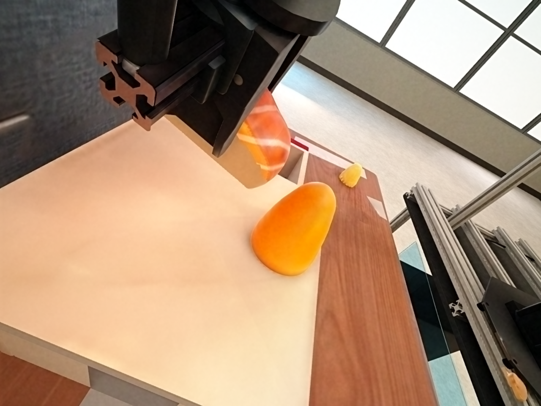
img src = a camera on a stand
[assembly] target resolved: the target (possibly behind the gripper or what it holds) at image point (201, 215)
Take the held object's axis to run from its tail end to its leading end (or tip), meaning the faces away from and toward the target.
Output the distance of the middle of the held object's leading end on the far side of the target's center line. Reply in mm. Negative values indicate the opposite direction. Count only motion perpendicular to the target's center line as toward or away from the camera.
6.7
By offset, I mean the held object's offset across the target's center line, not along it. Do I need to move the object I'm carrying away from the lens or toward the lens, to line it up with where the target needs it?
I need to move it toward the lens.
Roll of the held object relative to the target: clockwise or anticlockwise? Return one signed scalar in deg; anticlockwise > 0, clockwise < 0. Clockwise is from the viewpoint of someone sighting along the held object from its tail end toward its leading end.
-1
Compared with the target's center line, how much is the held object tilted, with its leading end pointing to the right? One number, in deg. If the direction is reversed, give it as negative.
-16
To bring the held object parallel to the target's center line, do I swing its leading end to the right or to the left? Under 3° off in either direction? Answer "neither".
right
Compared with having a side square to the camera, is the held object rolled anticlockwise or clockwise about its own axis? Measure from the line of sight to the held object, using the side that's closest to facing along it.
clockwise
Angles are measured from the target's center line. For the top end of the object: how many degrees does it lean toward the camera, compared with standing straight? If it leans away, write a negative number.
+11°
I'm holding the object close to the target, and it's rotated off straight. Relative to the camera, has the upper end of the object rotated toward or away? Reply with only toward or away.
toward
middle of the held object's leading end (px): (218, 135)
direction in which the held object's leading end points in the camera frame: [-0.63, 0.42, 0.66]
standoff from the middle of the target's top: 44.4 mm
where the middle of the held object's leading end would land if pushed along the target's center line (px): (195, 204)
